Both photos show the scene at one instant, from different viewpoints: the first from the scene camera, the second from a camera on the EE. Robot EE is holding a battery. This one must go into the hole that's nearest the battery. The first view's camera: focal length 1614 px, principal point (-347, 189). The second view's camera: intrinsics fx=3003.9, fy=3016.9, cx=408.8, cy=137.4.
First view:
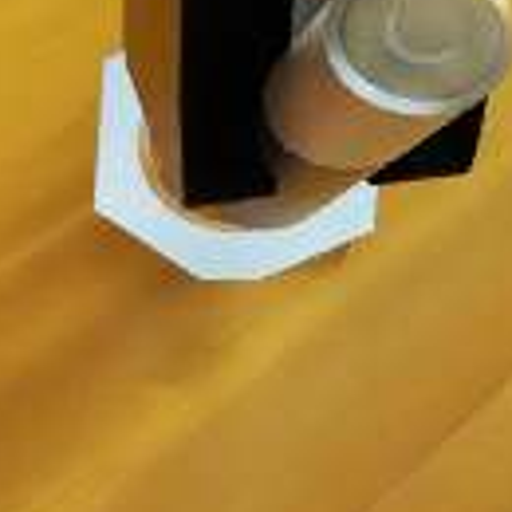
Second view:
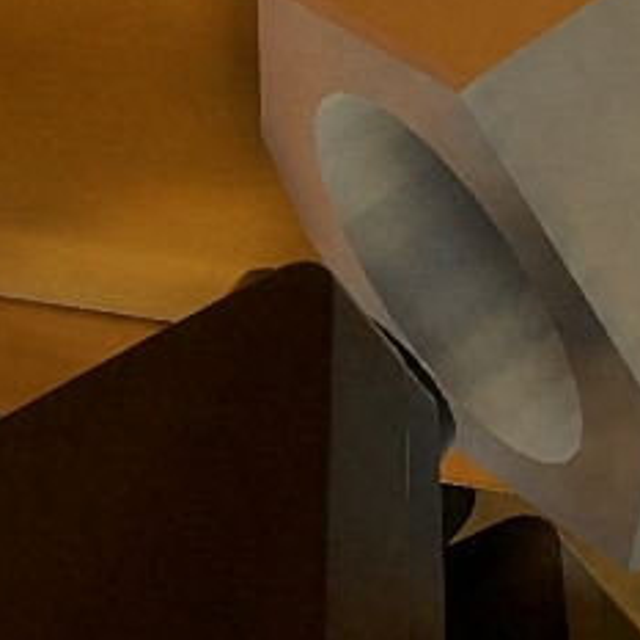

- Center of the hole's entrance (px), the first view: (236, 143)
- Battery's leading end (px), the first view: (262, 174)
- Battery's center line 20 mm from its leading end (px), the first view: (323, 120)
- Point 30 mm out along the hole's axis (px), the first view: (240, 162)
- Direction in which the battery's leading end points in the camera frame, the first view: [0.15, 0.19, 0.97]
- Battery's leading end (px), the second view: (349, 356)
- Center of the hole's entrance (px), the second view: (444, 280)
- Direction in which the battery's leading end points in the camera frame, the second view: [0.55, -0.71, 0.44]
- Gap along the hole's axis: 3.8 mm
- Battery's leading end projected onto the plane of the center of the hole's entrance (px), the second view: (426, 302)
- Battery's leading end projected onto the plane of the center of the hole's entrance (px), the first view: (261, 172)
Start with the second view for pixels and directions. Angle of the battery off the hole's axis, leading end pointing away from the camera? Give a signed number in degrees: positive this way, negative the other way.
6
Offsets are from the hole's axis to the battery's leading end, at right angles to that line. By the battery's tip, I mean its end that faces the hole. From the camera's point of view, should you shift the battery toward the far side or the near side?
The near side
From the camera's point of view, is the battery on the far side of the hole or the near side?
The far side
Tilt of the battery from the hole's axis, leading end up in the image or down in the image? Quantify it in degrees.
17° up
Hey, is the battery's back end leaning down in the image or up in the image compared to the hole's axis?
Down
